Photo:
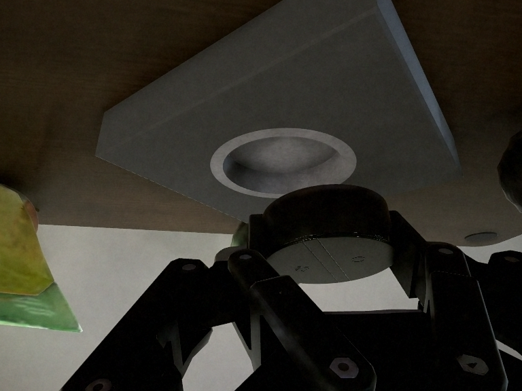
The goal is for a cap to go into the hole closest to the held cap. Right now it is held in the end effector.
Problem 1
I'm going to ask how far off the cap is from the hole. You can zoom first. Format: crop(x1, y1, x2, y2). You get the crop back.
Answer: crop(150, 0, 470, 320)
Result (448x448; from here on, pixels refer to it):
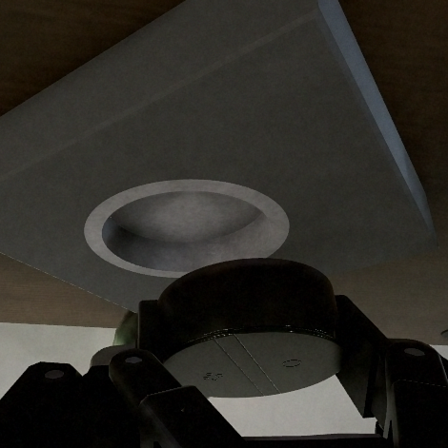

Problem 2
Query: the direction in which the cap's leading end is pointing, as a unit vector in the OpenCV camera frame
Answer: [-0.02, -0.86, 0.52]

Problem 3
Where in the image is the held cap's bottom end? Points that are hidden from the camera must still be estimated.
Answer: (243, 304)

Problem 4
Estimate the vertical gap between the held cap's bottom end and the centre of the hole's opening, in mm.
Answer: 25.8 mm

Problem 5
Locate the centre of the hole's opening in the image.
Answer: (185, 237)

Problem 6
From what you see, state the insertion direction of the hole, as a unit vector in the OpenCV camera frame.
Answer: [0.01, -0.91, 0.41]

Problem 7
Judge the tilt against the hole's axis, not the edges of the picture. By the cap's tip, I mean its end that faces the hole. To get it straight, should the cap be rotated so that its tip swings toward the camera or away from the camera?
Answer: Toward the camera

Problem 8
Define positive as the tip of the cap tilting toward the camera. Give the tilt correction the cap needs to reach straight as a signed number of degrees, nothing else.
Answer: 7

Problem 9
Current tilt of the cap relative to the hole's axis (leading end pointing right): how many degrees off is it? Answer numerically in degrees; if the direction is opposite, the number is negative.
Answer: -2

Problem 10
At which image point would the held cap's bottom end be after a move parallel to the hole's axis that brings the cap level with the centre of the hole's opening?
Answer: (238, 233)

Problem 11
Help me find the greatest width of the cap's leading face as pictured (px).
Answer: 176 px

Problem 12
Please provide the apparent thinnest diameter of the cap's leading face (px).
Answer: 80 px
